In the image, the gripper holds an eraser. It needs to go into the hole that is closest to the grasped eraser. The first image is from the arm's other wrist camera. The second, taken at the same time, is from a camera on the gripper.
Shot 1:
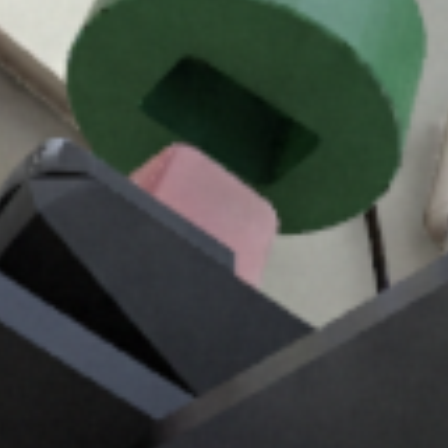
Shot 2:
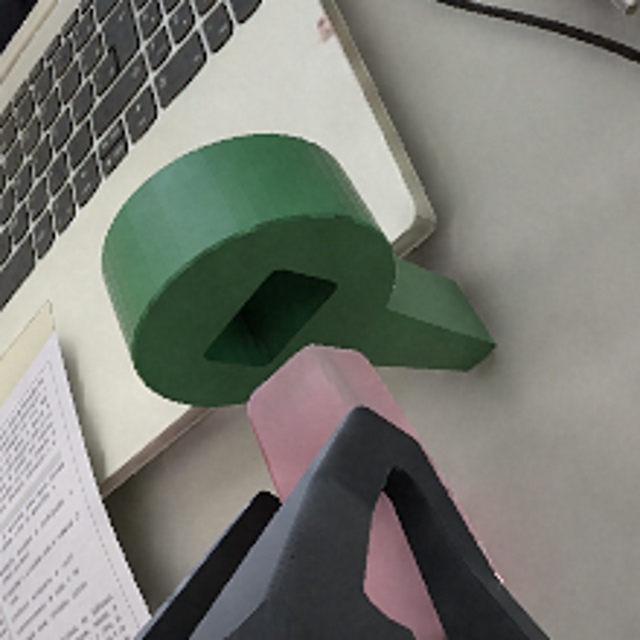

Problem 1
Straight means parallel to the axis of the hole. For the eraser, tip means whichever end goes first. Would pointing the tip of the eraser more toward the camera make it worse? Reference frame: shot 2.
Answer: Yes
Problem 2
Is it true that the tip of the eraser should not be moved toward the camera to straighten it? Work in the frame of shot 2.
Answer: Yes
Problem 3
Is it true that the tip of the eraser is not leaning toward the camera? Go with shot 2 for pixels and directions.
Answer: No
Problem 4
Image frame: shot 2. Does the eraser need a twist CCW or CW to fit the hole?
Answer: It needs a 3.4° twist CCW.
